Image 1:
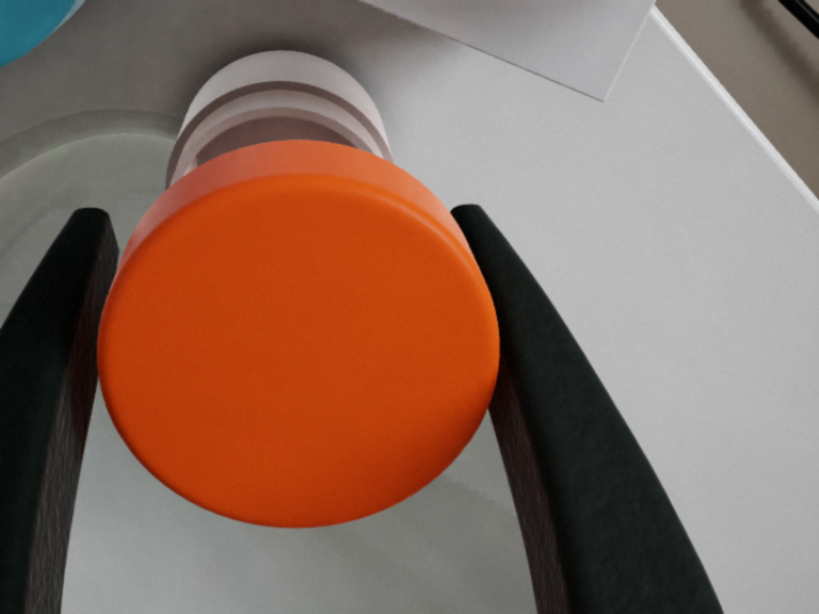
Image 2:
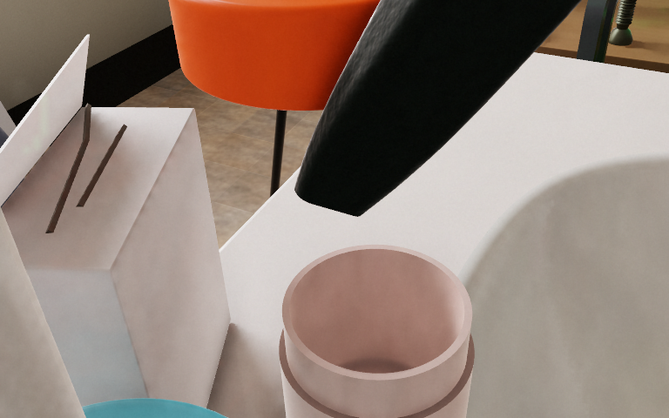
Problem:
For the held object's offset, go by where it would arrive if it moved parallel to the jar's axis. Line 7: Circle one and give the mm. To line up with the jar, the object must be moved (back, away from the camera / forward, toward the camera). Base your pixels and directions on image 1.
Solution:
Back, away from the camera, 12 mm
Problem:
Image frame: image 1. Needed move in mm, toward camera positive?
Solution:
-12 mm
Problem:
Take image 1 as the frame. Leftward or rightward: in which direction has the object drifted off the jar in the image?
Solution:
Rightward
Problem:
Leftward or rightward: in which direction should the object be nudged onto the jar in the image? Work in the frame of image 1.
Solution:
Leftward
